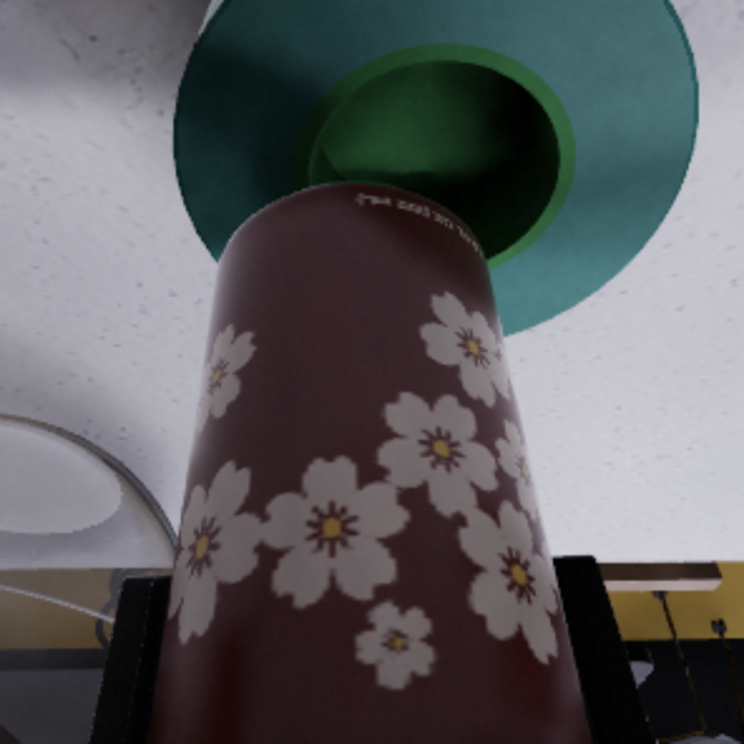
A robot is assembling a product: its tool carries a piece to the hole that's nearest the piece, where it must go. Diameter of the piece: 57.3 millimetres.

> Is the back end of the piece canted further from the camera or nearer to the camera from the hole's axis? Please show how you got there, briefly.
If it were straight, the piece would be seen about 40° from end-on
It's seen about 46° from end-on
Its back end leans 46 - 40 = 6° further from the camera, so its leading end points nearer to the camera
=> Further

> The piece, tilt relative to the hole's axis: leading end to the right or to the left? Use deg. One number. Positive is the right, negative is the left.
-1

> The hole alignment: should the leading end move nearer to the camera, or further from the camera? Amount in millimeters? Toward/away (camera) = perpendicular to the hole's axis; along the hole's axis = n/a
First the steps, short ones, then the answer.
Leading end at (351, 261), hole at (433, 180)
Gap along the axis ≈ 18.6 mm
Pushed straight in, it lands at (351, 210)
Its miss has a component of 23.2 px further from the camera
Scale that way ≈ 3.49 px/mm
Offset = 23.2 / 3.49 = 6.6 mm
=> Nearer, 6.6 mm

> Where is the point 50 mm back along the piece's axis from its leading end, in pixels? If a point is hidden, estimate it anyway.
(359, 469)

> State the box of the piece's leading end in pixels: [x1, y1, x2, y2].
[243, 176, 458, 327]

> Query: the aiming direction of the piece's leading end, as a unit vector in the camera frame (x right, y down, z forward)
[-0.04, -0.75, 0.66]

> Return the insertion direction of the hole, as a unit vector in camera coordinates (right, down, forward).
[-0.02, -0.68, 0.73]
